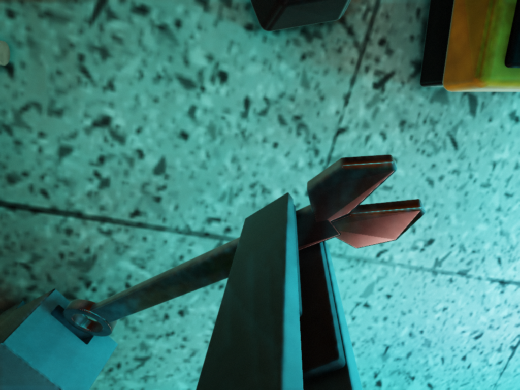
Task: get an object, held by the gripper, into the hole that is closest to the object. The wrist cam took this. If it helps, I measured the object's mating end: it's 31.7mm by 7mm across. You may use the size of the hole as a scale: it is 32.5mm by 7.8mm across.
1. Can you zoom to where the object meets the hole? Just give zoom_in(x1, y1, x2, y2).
zoom_in(0, 170, 220, 390)
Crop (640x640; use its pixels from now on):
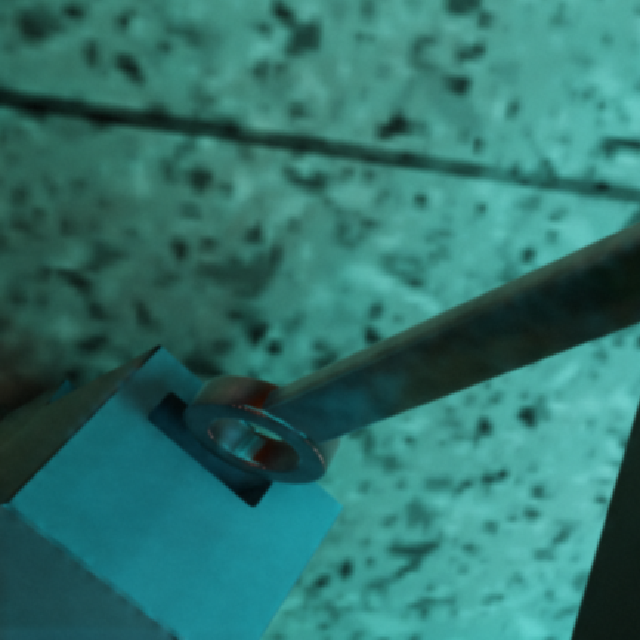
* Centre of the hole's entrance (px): [212, 450]
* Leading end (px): [229, 446]
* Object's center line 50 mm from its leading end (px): [348, 395]
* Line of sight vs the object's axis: 25 degrees
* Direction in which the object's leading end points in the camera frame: [-0.76, 0.40, 0.51]
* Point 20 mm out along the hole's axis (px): [263, 428]
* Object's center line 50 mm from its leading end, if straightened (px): [368, 386]
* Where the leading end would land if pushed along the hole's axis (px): [212, 452]
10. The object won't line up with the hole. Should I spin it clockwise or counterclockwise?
Spin it 7° clockwise.
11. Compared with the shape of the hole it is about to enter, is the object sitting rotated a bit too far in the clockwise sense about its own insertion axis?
No
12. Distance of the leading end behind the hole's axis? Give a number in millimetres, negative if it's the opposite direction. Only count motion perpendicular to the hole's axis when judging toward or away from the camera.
-0.2
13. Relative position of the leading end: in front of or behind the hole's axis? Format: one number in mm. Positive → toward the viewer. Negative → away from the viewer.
0.2
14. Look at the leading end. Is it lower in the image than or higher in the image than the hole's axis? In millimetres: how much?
Lower, 0.5 mm
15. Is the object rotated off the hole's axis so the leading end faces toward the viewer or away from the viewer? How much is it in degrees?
Away, 5 degrees
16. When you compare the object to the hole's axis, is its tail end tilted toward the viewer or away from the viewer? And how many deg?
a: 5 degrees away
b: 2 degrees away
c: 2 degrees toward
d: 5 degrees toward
d
